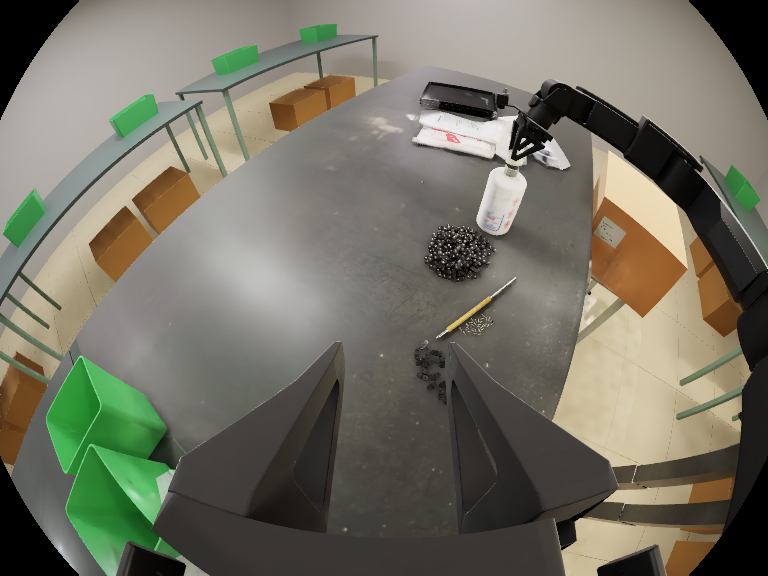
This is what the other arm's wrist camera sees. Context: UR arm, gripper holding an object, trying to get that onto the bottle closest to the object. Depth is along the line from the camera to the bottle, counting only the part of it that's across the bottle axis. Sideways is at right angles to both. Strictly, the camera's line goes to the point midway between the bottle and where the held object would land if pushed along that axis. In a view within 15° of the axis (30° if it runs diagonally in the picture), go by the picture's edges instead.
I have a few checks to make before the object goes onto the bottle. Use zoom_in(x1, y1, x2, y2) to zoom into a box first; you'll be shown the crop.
zoom_in(460, 110, 560, 210)
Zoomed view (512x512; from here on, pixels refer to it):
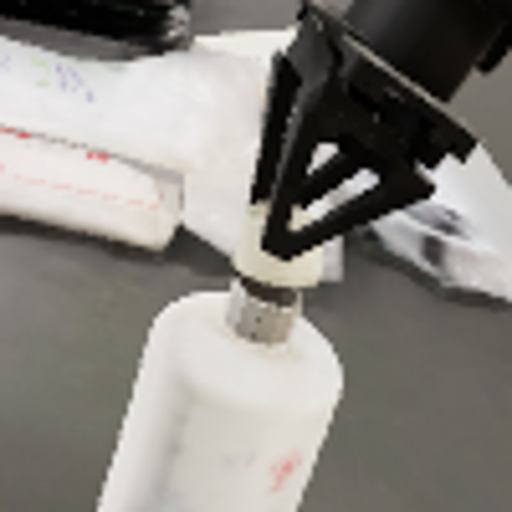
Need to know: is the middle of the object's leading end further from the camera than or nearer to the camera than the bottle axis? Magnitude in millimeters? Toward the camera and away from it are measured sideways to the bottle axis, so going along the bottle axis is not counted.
Unclear from this view: probably between 5.0 mm nearer and 16.0 mm further. I'd look again from closer, or from another side.
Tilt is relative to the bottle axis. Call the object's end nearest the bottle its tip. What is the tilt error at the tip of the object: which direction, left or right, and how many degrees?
Right, 8°
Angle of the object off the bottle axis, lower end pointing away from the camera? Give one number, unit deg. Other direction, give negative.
-6
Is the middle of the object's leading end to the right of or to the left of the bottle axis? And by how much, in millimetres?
Hard to tell from this view: probably between 2.0 mm left and 8.0 mm right. A closer look or another angle would help.
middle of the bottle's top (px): (268, 288)
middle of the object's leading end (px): (276, 269)
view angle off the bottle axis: 61°
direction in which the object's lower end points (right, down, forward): [0.10, 0.66, 0.75]
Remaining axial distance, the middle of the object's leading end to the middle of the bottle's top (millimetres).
Can't tell exactly at this size: probably 0 to 42 mm. A closer look would help.
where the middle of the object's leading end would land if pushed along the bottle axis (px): (271, 284)
